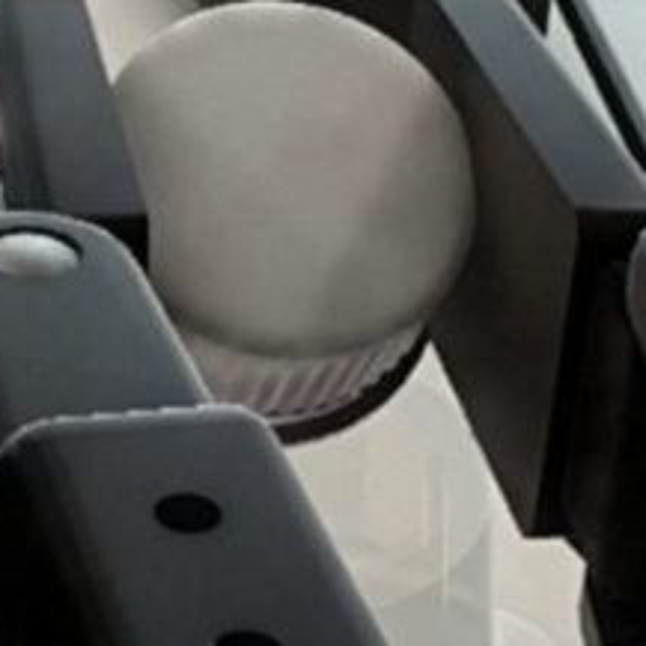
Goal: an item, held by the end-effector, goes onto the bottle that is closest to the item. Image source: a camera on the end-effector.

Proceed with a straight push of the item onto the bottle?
Not yet. Swing the item's rear end 12° left and 29° farther from the camera, pivoting on its lower end. Move the item 3.2 mm right and 3.5 mm closer to the camera. Then guide it straight on.
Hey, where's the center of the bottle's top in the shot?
(303, 486)
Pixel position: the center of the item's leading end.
(244, 265)
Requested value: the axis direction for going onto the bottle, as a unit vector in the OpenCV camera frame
[0.11, 0.82, 0.57]
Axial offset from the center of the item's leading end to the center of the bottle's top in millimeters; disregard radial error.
18.1 mm
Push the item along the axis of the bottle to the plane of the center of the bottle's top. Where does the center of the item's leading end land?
(257, 455)
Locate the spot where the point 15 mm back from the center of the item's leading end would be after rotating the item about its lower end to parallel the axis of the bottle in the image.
(231, 89)
